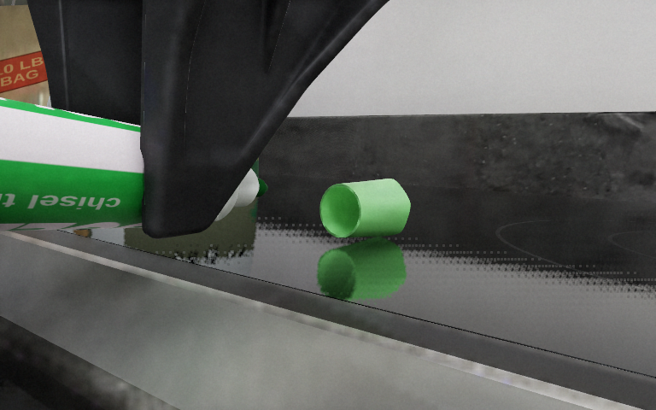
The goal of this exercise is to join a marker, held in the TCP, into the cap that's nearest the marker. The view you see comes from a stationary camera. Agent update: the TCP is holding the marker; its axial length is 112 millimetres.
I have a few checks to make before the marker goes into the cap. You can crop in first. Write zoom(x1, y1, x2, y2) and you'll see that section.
zoom(170, 90, 400, 320)
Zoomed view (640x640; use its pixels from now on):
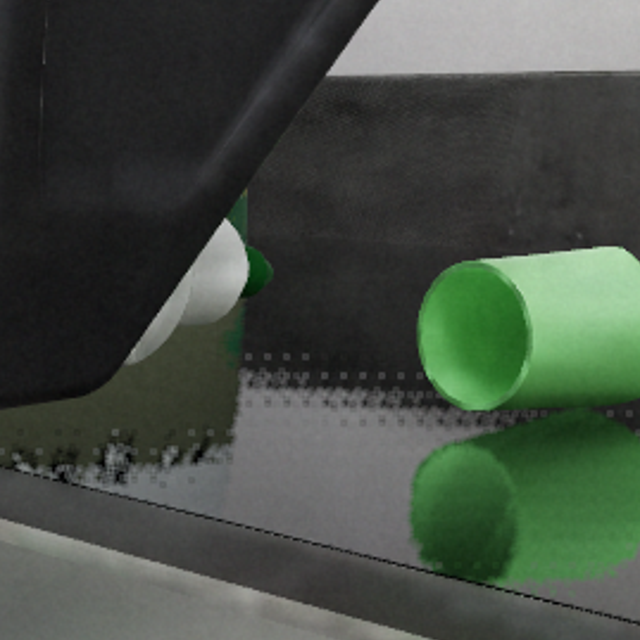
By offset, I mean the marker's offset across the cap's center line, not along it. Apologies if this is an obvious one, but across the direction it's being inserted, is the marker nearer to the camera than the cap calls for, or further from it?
nearer
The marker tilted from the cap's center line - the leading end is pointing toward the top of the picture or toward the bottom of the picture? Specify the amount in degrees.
Down, 3 degrees
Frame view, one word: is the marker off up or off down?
up
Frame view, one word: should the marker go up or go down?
down
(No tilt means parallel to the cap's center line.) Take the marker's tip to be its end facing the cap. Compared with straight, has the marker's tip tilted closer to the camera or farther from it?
Farther from the camera.
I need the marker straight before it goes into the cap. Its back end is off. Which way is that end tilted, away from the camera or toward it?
Toward the camera.
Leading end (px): [266, 273]
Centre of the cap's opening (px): [472, 336]
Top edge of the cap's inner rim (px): [469, 267]
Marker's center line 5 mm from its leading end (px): [230, 270]
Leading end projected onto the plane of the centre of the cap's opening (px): [493, 270]
